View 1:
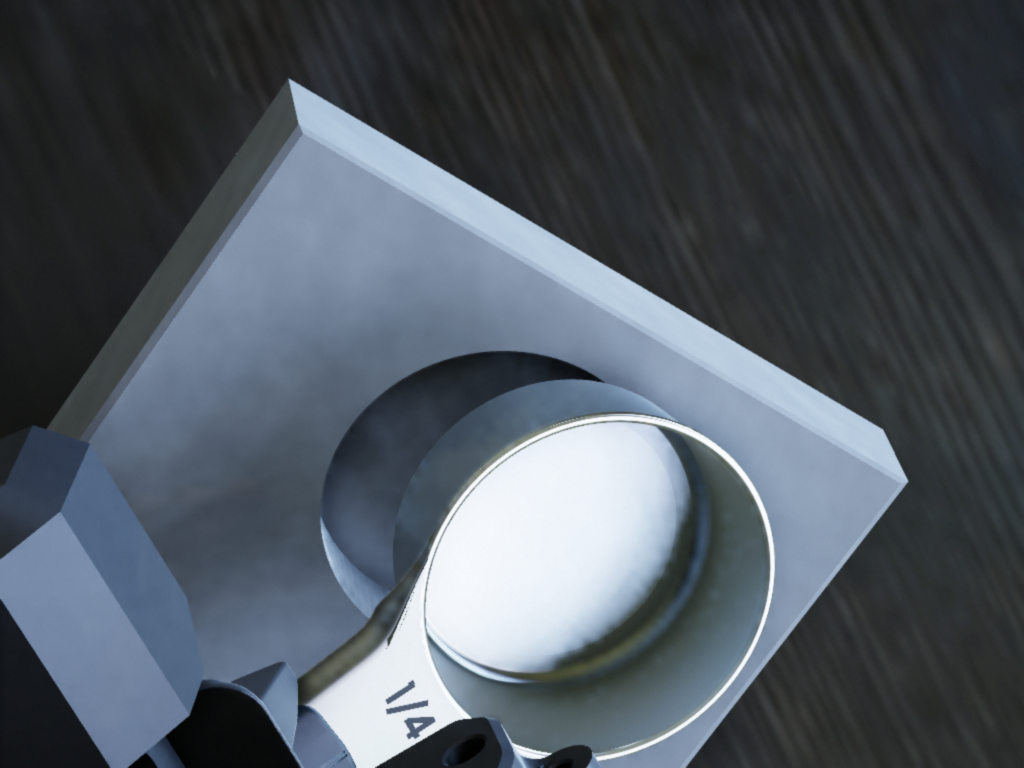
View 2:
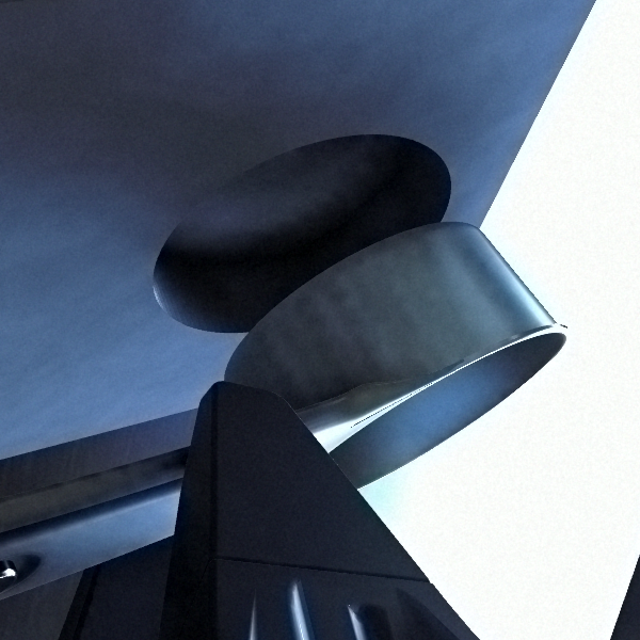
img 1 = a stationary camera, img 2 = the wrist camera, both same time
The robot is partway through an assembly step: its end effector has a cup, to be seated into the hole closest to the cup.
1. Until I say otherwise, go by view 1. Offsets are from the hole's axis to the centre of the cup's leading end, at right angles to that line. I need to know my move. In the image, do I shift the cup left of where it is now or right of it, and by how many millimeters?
Left of it, 8 mm
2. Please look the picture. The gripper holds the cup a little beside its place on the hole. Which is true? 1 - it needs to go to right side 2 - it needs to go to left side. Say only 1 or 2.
2
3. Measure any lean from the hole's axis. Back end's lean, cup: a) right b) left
a
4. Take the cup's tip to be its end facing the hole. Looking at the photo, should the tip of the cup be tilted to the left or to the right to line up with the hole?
To the right.
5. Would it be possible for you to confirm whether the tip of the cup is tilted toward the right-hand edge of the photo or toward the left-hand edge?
It is tilted toward the left-hand edge.
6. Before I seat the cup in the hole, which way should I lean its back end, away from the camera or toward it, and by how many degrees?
Away from the camera, by 3 degrees.
